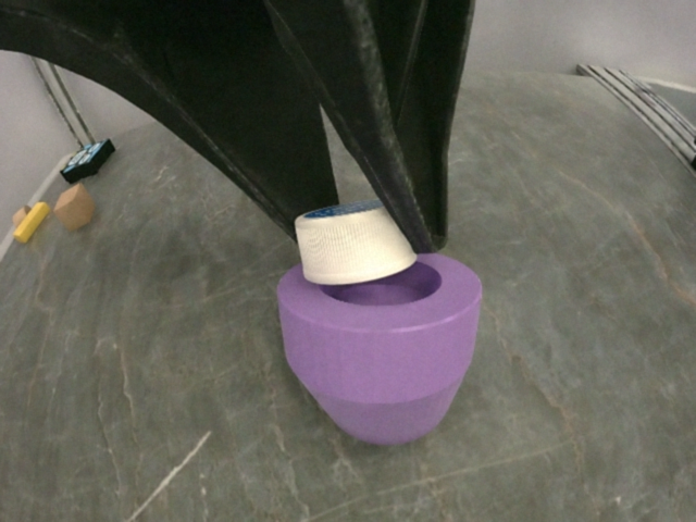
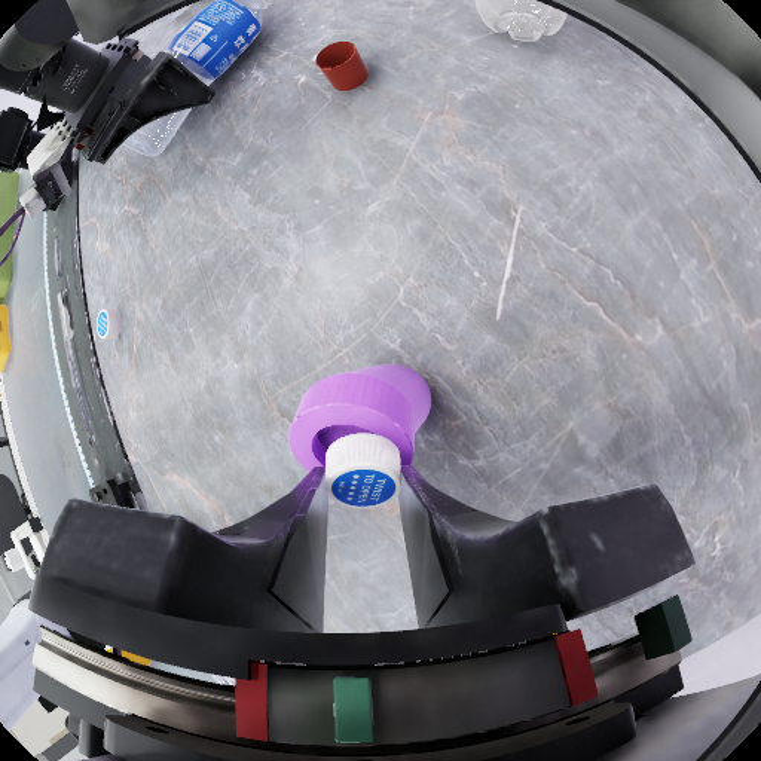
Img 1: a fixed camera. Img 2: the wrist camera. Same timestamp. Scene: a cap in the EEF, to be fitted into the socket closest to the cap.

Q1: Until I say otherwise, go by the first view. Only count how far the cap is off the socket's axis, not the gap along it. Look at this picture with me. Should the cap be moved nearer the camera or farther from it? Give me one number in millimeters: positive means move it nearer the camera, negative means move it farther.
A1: +3.2 mm
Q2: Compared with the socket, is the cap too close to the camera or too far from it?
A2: Too far
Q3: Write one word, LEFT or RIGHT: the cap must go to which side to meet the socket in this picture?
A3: RIGHT
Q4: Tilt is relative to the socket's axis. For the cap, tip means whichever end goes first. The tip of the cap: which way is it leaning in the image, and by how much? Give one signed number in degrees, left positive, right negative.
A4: -8.0°
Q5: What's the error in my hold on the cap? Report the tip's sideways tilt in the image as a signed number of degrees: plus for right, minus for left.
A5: 8.0°
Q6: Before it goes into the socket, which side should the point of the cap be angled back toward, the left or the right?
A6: It should be angled back toward the left.
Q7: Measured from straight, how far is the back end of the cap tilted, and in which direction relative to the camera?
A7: 4.7°, away from the camera
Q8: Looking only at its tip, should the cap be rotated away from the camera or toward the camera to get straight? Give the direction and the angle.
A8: Away from the camera, 4.7°
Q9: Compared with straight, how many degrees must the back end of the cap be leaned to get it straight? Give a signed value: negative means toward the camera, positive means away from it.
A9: -4.7°
